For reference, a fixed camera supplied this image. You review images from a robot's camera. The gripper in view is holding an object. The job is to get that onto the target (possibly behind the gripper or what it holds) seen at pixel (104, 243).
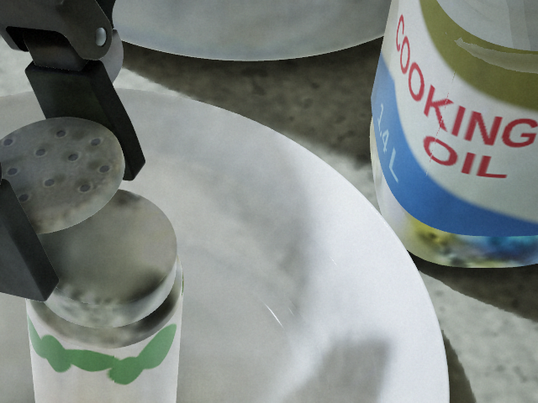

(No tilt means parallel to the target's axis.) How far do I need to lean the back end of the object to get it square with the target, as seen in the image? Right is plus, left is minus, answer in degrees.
13°
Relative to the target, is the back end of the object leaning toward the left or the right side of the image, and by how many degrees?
Toward the left side, 13 degrees
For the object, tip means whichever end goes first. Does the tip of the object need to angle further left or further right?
Further left
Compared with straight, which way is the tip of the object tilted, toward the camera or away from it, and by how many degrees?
Toward the camera, 10°
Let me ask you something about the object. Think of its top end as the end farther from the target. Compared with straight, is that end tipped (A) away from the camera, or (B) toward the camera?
A
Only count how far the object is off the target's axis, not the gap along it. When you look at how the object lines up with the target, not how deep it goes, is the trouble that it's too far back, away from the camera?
No
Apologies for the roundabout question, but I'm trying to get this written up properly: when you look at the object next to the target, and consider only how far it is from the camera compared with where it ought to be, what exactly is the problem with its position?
It's too close to the camera
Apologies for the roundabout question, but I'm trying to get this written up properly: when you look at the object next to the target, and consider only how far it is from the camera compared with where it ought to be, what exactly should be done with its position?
Move it farther from the camera
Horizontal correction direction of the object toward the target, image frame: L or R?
R
